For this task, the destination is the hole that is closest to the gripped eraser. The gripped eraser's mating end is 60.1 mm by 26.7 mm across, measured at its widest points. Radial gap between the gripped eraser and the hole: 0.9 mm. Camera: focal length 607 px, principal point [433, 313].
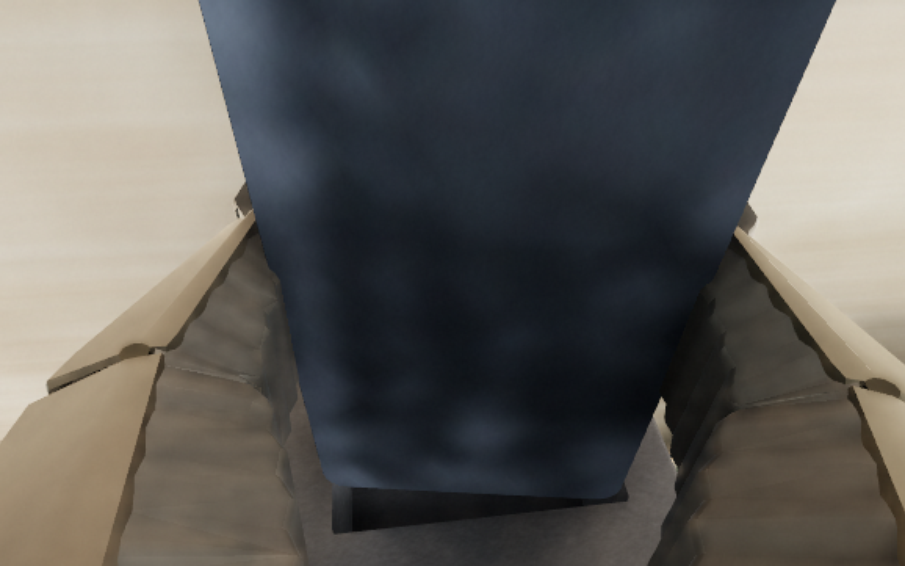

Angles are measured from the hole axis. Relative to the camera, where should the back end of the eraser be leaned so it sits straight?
Toward the camera
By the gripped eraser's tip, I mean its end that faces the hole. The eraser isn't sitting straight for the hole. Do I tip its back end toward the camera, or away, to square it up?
Toward
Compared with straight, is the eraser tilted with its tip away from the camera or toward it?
It's tilted with its tip toward the camera.
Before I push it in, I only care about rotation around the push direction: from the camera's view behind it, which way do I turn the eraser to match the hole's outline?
Counterclockwise
